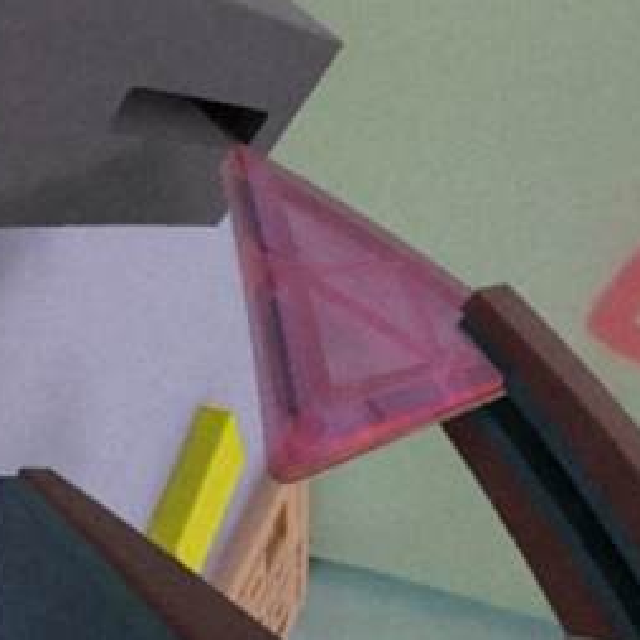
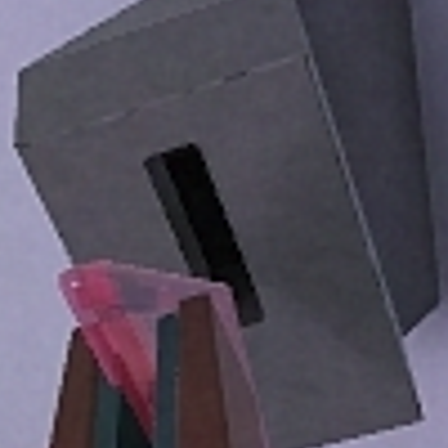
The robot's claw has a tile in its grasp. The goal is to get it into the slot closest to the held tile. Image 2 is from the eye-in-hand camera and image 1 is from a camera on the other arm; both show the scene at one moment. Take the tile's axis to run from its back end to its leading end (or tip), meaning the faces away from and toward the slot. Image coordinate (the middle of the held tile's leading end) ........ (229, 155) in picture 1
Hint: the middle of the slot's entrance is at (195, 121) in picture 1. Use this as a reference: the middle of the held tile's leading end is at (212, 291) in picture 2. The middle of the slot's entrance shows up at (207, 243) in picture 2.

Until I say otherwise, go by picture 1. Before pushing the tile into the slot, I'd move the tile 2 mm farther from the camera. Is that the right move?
Not yet. Tilt the tile's back end 3 deg down in the image, pivoting on its leading end. Then make that move, and push it straight in.
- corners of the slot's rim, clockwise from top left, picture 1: (131, 85), (271, 112), (245, 150), (104, 133)
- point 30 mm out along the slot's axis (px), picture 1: (317, 247)
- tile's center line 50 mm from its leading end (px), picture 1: (455, 389)
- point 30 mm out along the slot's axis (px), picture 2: (221, 364)
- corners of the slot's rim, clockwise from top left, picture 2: (141, 158), (197, 141), (267, 320), (216, 334)
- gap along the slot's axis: 10 mm
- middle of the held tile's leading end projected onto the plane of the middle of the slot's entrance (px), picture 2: (208, 253)
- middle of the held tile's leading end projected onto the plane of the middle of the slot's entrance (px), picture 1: (189, 117)
